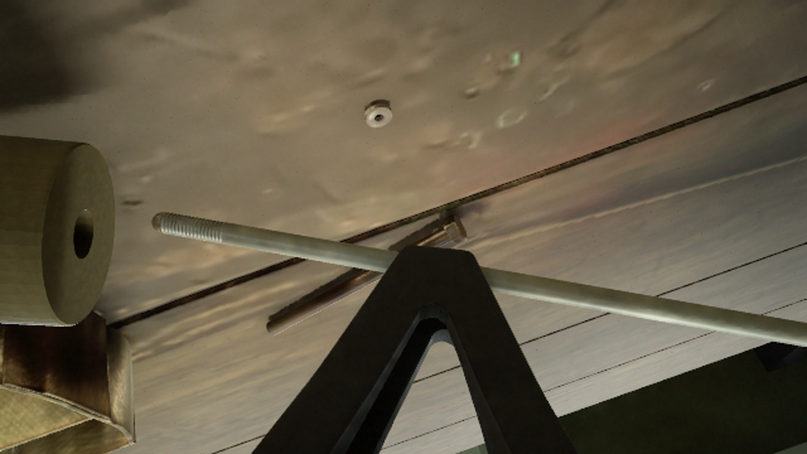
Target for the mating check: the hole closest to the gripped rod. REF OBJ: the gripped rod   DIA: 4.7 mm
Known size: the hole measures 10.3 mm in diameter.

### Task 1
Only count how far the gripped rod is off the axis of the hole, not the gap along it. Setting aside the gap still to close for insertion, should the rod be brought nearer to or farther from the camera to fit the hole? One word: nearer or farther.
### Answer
nearer

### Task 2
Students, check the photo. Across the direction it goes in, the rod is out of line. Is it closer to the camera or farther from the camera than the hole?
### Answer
Farther

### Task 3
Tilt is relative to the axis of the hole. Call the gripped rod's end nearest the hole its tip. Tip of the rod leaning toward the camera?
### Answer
No

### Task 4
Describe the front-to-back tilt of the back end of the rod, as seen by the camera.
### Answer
Leaning toward the camera

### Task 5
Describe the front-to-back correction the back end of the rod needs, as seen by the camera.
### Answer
Leaning away from the camera

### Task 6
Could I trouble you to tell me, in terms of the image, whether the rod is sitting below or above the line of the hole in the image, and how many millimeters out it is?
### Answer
Above, 3.9 mm

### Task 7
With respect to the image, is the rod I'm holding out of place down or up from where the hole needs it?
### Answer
up

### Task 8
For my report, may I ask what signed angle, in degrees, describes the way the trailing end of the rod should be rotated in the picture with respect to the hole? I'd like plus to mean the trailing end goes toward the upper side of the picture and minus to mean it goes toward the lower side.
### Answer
+5.7°
